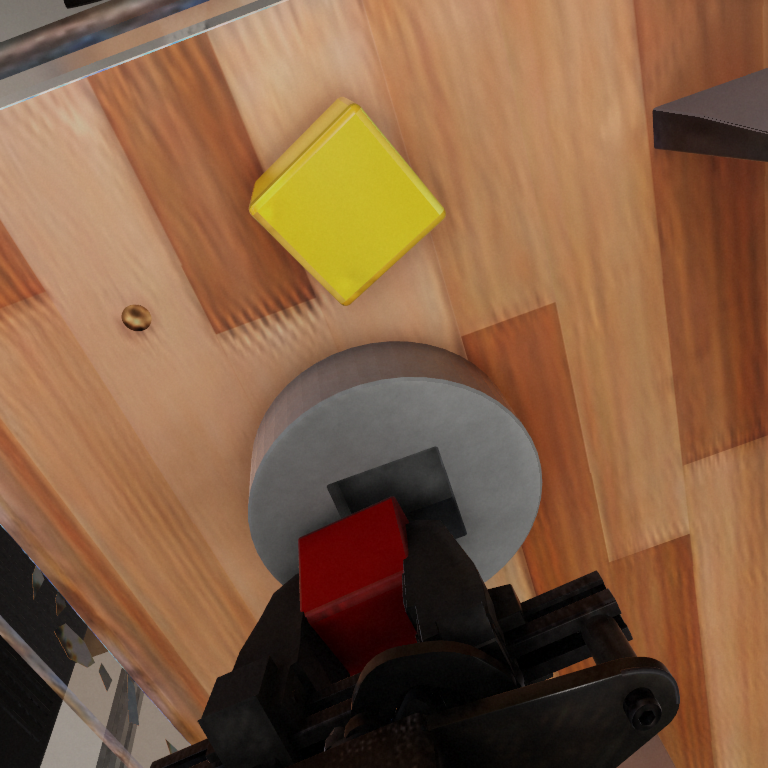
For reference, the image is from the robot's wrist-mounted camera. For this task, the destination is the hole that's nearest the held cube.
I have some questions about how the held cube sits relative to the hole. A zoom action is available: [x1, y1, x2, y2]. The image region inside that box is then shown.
[80, 330, 480, 730]
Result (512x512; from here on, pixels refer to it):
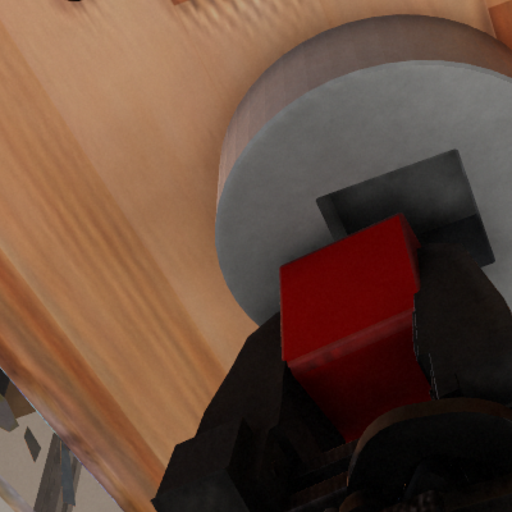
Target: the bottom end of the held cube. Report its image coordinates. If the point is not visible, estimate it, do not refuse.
[368, 282]
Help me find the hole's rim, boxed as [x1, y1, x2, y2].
[314, 147, 496, 308]
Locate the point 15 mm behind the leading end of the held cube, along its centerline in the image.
[377, 335]
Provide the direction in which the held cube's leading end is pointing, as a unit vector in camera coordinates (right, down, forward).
[-0.14, -0.47, 0.87]
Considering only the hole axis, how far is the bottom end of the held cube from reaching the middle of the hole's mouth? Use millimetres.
1.1 mm
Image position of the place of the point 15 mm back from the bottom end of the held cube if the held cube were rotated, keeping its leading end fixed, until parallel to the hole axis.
[377, 334]
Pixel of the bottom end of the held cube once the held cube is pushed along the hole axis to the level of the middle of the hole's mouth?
[367, 279]
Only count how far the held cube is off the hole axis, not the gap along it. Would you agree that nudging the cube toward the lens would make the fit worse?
No
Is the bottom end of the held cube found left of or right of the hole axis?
left
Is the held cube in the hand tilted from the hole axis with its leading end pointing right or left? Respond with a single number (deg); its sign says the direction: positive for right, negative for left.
0.3
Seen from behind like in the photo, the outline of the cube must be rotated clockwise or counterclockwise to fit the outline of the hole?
clockwise
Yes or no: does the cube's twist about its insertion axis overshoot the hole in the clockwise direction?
No
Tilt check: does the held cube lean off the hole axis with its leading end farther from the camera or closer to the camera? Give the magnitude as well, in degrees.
0.7 degrees closer
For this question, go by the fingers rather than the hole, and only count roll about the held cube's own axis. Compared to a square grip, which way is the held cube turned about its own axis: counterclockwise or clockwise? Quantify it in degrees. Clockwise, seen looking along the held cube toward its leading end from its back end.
1.2 degrees clockwise
